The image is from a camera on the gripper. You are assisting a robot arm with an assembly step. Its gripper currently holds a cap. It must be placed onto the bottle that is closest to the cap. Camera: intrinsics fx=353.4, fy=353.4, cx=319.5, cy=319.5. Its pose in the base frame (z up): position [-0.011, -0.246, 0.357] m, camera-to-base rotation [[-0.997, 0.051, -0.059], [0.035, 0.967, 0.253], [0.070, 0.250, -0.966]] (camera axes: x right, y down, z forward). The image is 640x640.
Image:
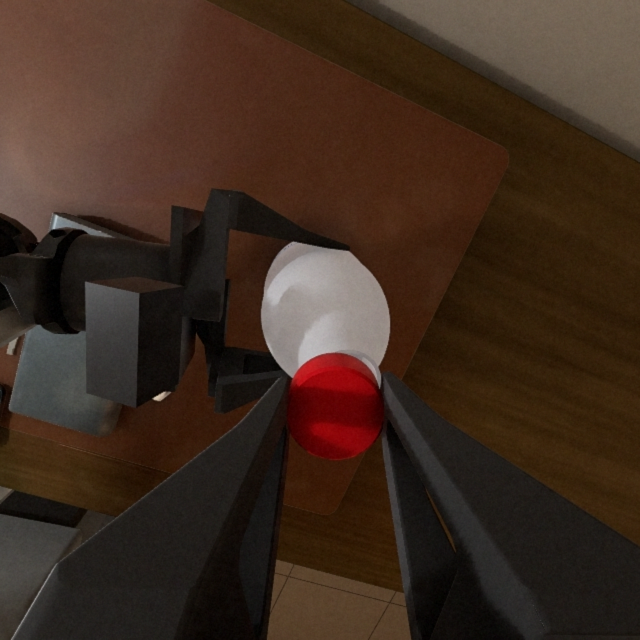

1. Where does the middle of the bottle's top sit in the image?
x=346, y=382
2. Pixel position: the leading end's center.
x=334, y=395
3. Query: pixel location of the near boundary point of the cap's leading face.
x=322, y=353
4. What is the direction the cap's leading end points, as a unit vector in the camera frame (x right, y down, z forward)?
[0.01, -0.18, 0.98]
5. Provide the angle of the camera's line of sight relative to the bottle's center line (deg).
26°
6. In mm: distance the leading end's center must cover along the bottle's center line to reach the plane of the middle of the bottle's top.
2 mm
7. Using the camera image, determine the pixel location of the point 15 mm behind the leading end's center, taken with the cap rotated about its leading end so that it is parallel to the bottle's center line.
x=339, y=418
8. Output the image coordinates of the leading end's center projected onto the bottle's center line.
x=347, y=385
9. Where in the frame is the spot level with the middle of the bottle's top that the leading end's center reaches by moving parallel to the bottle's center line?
x=333, y=392
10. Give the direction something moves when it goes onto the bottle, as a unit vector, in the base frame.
[0.00, 0.00, -1.00]
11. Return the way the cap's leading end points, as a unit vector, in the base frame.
[-0.08, 0.07, -0.99]
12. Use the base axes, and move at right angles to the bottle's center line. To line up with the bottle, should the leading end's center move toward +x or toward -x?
-x
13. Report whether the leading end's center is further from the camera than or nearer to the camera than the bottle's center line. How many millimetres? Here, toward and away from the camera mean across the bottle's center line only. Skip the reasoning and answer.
further, 2 mm
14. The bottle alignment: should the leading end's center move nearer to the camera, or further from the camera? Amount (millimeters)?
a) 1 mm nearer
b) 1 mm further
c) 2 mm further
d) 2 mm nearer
d
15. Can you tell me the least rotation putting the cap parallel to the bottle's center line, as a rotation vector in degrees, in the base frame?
[-4, -5, 0]
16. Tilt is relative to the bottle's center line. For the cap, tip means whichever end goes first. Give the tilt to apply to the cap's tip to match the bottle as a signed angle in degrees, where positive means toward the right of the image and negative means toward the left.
-3°
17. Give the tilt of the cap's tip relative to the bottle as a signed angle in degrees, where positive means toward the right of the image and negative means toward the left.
+3°
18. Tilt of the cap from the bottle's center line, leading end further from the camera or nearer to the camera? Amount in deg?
further, 5°
